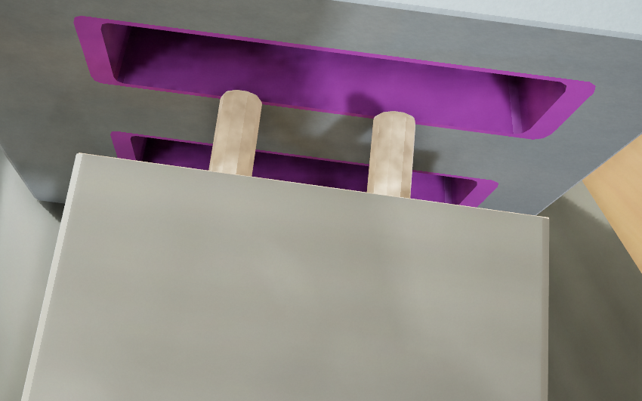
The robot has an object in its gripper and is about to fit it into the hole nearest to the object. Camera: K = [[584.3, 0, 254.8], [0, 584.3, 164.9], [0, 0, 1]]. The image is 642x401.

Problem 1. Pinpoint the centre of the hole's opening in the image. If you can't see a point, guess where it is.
[327, 82]

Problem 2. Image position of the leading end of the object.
[318, 106]

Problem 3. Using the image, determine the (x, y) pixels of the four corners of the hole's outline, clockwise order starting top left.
[98, 21], [572, 83], [523, 135], [115, 82]

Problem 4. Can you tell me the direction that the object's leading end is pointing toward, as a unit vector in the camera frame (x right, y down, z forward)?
[0.14, -0.96, 0.25]

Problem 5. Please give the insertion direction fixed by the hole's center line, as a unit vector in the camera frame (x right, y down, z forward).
[0.12, -0.88, 0.46]

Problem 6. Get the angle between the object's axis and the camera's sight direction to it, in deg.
68.9°

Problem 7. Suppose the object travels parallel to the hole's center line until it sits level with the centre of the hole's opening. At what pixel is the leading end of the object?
[320, 82]

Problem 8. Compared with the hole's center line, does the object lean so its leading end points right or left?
right

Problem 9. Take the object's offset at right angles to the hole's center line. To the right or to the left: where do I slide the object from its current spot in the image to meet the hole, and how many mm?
To the right, 1.0 mm

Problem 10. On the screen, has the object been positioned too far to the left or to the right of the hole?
It has been positioned too far to the left.

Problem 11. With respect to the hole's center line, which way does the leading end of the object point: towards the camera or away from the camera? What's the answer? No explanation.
towards

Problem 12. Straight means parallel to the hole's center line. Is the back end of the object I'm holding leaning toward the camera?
No.

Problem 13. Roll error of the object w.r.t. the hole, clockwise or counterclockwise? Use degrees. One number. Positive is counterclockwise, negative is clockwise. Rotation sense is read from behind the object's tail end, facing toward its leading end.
0.6

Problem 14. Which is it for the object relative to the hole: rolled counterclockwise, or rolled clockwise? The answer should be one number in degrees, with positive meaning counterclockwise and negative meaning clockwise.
0.6
